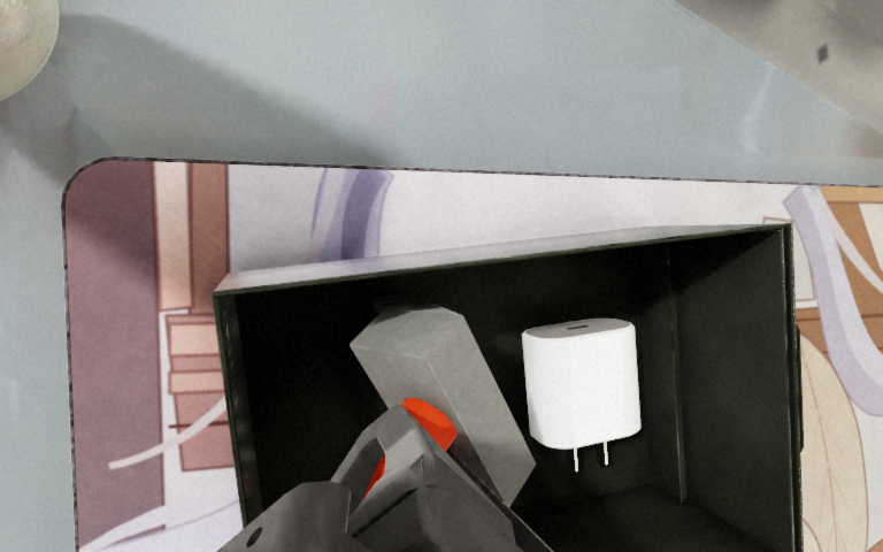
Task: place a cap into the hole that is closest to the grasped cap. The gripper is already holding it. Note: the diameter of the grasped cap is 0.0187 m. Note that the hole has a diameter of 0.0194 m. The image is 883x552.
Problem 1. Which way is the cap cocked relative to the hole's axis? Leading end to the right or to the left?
left
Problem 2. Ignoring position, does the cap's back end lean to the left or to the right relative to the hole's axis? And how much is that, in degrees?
right, 4 deg
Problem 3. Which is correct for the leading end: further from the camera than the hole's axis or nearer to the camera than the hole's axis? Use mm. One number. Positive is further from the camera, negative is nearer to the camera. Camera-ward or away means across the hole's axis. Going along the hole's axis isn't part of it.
-2.7
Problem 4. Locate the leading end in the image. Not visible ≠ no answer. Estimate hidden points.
(429, 419)
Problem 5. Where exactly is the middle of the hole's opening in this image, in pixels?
(428, 420)
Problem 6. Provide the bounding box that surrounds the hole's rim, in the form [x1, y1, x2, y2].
[403, 397, 455, 443]
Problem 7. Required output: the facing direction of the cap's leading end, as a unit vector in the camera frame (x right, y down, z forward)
[0.52, -0.64, 0.57]
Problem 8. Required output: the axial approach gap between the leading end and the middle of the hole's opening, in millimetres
0.7 mm
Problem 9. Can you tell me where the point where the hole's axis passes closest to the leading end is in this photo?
(427, 422)
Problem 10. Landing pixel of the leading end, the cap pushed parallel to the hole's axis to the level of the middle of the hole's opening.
(430, 417)
